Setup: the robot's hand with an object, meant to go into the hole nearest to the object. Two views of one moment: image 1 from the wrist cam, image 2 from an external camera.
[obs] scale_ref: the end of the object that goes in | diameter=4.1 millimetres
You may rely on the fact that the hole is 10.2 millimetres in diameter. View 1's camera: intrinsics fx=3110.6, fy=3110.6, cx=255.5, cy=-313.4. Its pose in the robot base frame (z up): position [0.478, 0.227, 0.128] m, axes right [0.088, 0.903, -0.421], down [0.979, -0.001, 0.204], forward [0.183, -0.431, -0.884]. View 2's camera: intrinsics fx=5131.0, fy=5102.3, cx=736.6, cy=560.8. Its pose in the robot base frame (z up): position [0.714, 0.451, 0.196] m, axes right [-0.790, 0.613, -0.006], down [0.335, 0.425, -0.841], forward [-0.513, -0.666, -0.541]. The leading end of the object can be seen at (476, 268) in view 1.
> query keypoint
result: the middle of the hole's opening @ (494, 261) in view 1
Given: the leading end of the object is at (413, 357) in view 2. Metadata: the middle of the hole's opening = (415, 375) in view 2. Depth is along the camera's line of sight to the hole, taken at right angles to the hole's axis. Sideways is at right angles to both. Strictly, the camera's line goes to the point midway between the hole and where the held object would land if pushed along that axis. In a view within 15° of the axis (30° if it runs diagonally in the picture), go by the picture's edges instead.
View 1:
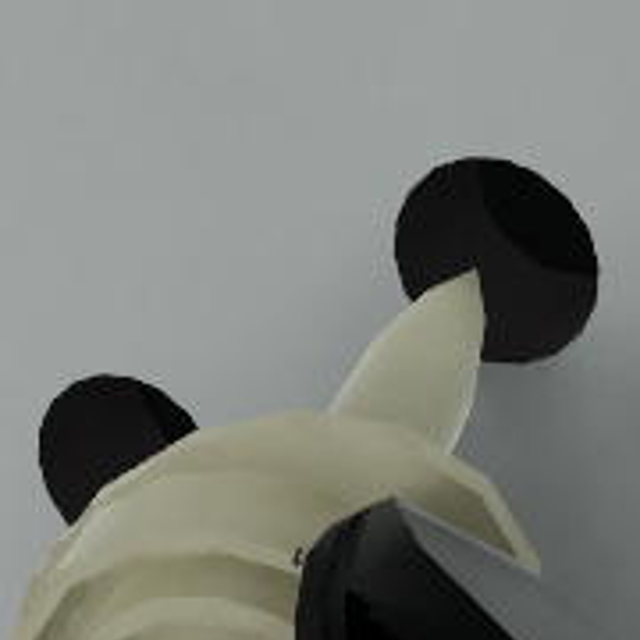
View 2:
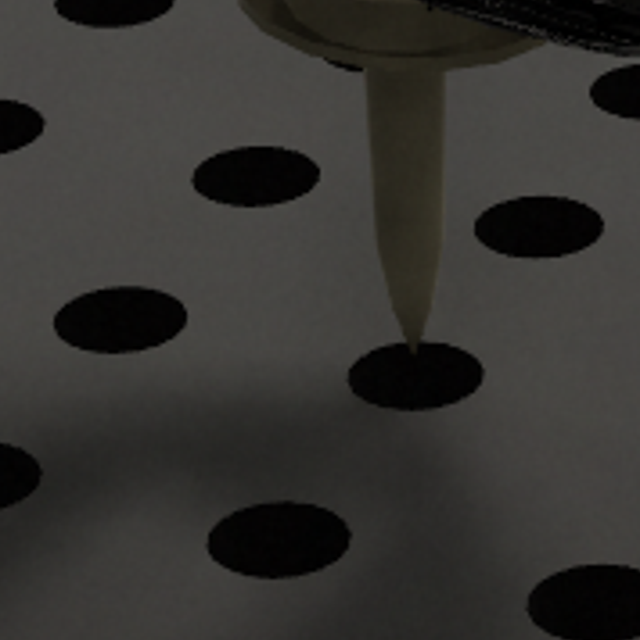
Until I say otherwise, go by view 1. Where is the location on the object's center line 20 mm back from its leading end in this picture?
(361, 486)
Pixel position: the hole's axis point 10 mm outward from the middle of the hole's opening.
(414, 344)
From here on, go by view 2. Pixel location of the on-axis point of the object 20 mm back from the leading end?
(406, 141)
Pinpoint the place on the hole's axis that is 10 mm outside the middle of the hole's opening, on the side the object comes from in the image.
(410, 259)
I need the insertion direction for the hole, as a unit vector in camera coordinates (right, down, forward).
[0.01, 0.84, 0.54]
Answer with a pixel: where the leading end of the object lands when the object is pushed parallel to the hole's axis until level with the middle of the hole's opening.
(414, 373)
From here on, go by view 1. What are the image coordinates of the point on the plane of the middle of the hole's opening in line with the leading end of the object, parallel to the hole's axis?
(487, 257)
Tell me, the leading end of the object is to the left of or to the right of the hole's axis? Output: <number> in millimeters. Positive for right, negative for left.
-0.4
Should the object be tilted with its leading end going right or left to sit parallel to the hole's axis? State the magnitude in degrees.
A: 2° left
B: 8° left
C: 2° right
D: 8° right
D
